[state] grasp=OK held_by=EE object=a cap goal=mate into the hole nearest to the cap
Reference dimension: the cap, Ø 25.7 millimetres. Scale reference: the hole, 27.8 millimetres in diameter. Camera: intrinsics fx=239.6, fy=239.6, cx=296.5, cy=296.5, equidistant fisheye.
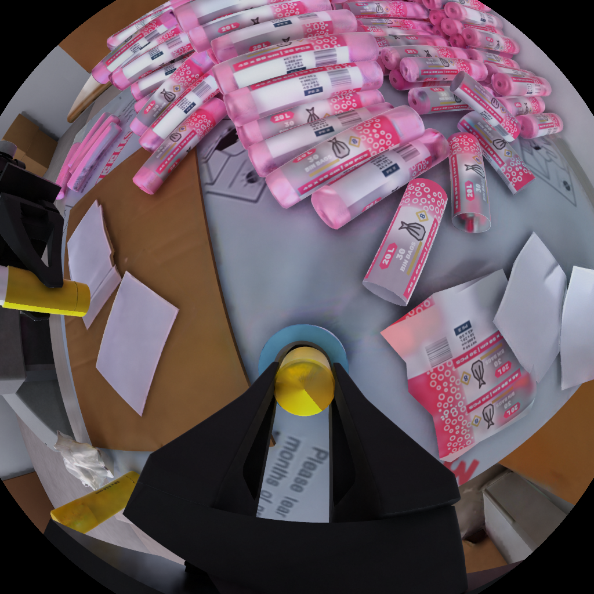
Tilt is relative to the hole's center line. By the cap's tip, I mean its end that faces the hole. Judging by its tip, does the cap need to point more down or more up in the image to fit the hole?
down
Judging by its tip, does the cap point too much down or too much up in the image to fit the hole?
up
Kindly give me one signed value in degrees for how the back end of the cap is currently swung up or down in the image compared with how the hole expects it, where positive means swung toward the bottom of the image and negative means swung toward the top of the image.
+6°
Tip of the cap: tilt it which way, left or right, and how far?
7° to the right
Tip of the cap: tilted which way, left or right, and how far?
7° to the left
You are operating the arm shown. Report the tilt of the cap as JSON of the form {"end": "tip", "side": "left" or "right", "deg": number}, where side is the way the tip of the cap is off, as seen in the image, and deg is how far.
{"end": "tip", "side": "left", "deg": 7}
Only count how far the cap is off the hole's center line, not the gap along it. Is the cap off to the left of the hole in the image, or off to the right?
It's off to the right.
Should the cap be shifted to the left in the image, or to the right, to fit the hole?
It should be shifted to the left.
